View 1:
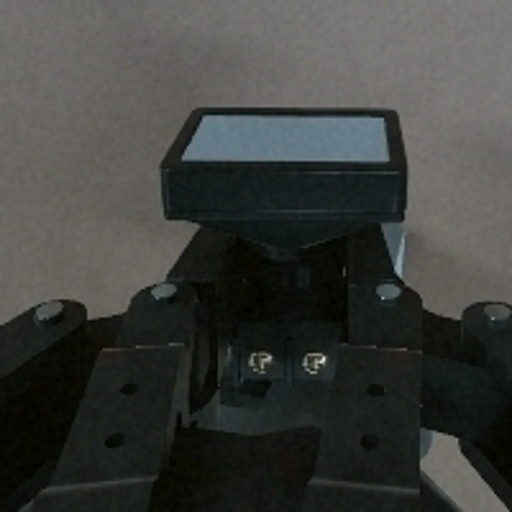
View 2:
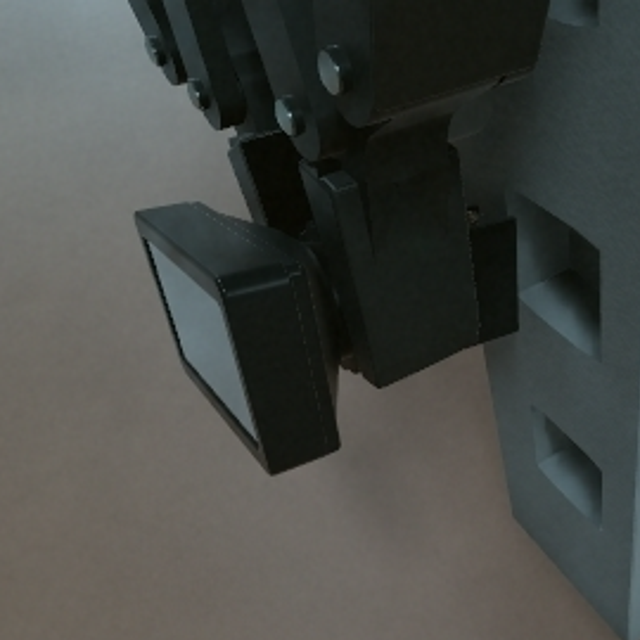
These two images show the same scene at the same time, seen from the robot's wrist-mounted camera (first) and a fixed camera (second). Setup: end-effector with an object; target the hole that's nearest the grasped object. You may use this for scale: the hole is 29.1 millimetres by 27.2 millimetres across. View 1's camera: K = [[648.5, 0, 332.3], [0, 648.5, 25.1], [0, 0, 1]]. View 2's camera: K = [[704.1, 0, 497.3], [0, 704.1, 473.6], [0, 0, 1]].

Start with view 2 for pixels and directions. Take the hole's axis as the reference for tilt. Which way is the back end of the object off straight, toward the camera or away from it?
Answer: Toward the camera, by 10°.
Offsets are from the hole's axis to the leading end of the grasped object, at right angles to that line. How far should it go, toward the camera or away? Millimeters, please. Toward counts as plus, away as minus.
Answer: +16.1 mm
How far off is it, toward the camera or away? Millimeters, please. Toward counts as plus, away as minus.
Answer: -16.1 mm
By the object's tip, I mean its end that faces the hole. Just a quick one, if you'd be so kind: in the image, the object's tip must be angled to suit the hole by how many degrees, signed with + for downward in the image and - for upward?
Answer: -9°
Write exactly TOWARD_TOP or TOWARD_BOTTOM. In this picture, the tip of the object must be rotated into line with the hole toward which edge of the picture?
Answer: TOWARD_TOP
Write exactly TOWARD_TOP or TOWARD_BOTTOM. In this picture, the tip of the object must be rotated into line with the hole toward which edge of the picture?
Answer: TOWARD_TOP
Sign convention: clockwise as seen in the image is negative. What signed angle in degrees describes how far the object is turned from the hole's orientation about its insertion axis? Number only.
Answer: 11
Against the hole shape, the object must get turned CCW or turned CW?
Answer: CW
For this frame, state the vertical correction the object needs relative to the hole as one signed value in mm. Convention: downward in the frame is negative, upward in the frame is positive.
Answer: -9.1 mm
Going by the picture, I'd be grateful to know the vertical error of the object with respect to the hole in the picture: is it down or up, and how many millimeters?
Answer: Up, 9.1 mm
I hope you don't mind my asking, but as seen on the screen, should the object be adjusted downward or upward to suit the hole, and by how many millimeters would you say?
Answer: Downward, 9.1 mm
